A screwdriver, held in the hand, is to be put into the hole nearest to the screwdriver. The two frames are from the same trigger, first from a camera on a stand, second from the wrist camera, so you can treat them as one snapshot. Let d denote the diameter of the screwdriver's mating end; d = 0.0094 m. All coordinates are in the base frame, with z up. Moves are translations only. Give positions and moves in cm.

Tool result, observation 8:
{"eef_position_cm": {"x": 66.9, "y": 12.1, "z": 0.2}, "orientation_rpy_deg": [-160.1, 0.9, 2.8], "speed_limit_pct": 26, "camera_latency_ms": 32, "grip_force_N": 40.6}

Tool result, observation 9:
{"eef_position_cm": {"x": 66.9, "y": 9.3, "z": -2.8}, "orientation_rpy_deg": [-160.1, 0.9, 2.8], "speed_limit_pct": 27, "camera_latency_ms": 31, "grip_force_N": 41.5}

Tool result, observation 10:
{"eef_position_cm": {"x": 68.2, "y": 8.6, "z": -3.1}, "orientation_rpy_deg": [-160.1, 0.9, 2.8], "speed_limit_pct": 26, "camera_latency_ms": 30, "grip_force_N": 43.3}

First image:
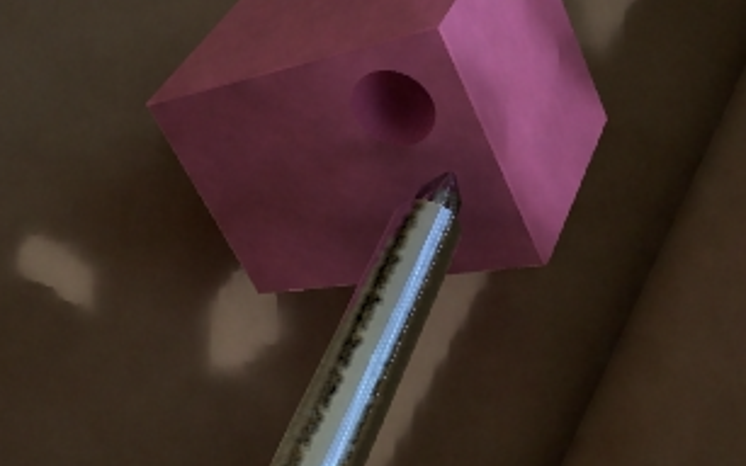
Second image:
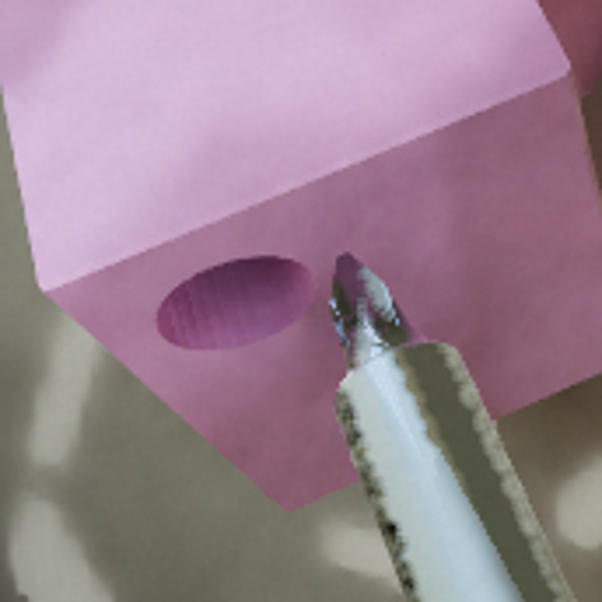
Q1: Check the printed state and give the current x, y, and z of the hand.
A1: {"x": 68.2, "y": 8.6, "z": -3.1}
